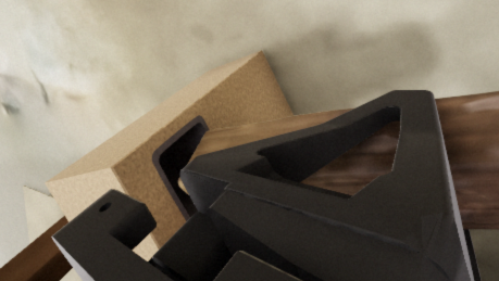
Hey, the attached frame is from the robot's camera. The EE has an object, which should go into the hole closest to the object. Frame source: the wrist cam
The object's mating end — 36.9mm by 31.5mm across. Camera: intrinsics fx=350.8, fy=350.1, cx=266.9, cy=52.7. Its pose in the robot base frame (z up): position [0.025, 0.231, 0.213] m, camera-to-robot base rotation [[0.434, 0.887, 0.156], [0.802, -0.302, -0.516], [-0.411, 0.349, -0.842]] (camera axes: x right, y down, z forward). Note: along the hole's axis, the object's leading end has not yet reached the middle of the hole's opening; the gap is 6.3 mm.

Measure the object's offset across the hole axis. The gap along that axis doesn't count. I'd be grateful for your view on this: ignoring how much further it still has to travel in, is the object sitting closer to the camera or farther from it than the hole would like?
farther
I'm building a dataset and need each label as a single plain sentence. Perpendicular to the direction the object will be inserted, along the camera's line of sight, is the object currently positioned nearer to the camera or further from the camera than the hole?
It is positioned further from the camera.
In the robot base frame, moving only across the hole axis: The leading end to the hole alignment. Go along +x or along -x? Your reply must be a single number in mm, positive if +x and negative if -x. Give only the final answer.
-4
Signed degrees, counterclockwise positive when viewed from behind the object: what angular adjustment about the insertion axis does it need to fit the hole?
-18
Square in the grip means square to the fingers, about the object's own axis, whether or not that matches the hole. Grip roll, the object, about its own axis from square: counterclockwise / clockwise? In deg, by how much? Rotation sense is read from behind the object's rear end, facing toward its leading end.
Counterclockwise, 13°
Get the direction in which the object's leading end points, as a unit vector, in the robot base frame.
[-0.07, -1.00, -0.02]
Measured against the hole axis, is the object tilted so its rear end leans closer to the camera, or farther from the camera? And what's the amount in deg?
Farther, 1°
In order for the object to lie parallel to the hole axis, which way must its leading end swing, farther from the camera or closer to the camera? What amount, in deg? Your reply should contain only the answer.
Farther, 1°
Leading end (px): (211, 177)
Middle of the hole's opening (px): (198, 171)
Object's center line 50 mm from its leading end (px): (302, 171)
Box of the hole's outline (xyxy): [155, 119, 233, 230]
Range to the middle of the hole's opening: 18.4 cm
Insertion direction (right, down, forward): [-0.80, 0.30, 0.52]
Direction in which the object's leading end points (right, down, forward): [-0.82, 0.23, 0.52]
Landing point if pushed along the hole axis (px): (202, 179)
